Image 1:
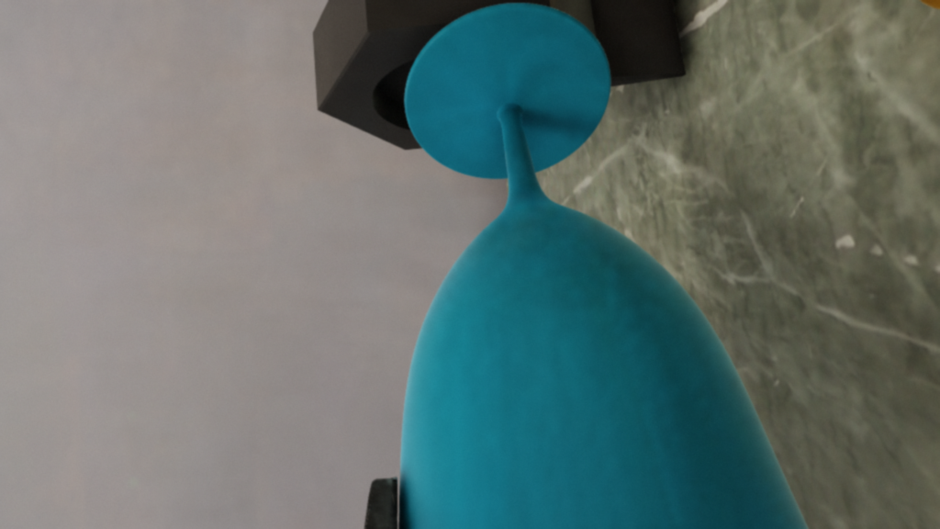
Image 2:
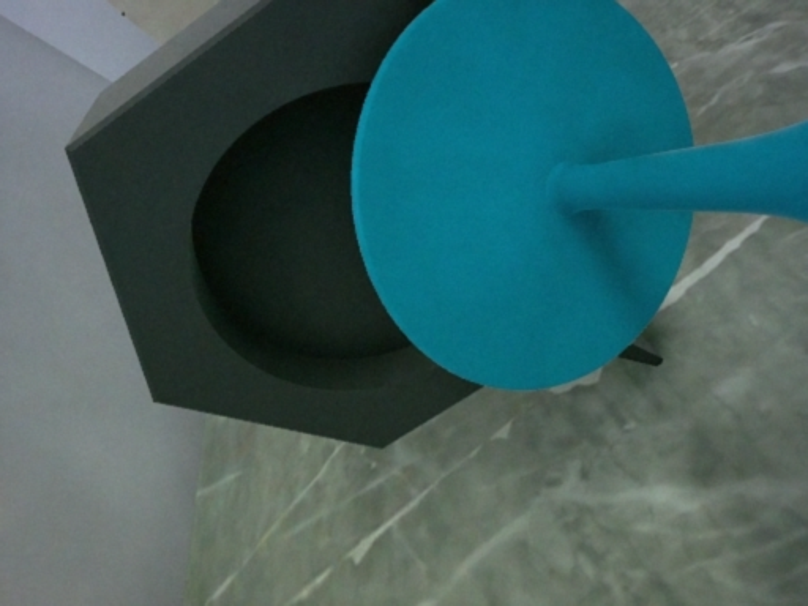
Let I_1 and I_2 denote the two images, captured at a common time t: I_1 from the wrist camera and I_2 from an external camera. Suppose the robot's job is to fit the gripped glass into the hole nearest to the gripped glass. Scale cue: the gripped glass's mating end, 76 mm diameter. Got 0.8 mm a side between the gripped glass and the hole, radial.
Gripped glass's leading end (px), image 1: (507, 100)
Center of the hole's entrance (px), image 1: (462, 97)
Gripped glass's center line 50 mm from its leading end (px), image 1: (526, 197)
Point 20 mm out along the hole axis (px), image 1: (467, 140)
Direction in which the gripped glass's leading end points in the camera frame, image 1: [-0.08, -0.79, 0.61]
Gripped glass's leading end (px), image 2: (541, 190)
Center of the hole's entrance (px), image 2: (370, 259)
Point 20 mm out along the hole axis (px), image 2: (388, 309)
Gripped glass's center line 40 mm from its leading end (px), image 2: (731, 177)
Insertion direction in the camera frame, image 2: [-0.23, -0.55, 0.80]
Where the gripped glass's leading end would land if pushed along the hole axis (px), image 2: (503, 153)
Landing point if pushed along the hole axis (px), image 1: (501, 52)
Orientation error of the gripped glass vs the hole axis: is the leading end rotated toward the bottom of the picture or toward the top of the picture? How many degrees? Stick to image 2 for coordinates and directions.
Down, 24°
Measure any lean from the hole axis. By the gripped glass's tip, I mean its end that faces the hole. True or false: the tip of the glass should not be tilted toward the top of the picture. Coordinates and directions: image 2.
False
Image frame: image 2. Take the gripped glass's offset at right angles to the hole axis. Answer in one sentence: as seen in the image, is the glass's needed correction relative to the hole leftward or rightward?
Its needed correction is leftward.
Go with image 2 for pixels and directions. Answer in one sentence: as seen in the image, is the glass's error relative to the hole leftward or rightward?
Its error is rightward.
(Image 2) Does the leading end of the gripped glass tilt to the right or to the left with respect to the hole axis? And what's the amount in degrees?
Left, 12°
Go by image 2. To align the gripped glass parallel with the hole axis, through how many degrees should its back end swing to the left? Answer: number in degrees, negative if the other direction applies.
12
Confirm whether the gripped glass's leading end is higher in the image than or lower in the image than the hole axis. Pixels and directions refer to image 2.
Higher
